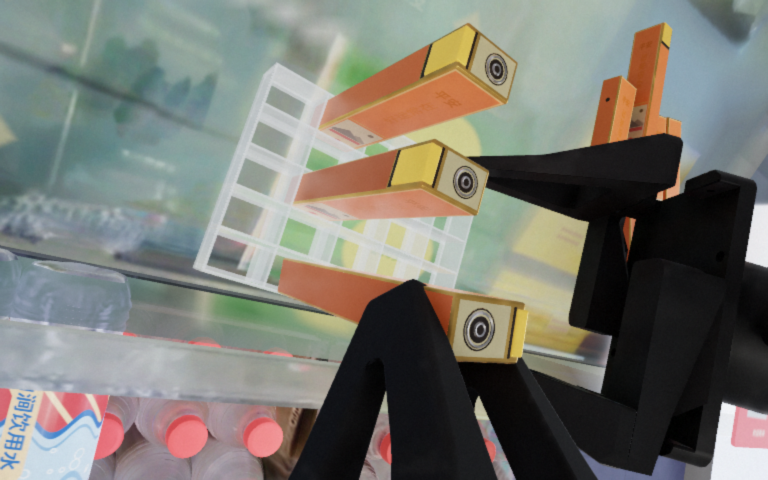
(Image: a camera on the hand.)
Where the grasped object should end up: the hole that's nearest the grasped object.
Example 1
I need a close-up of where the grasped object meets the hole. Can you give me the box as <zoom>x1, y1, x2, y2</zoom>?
<zoom>200, 190, 380, 370</zoom>
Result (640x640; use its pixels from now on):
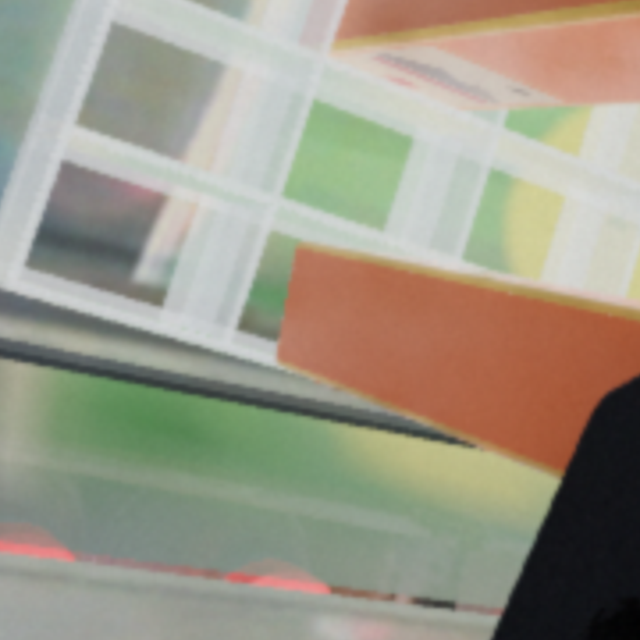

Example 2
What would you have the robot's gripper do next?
Twist the grasped object 9 deg clockwise, as seen from its back end. Then guide it straight in.
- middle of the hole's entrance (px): (345, 304)
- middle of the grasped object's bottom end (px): (374, 314)
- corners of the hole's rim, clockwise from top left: (278, 206), (451, 266), (409, 396), (231, 344)
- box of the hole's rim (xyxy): [231, 206, 451, 396]
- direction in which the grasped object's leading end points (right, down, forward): [-0.53, -0.04, 0.84]
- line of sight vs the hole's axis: 23 deg
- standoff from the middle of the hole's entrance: 7 mm
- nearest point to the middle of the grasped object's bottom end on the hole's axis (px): (373, 310)
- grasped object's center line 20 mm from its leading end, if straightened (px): (473, 337)
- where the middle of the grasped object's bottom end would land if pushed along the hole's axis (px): (346, 307)
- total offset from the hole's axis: 0 mm
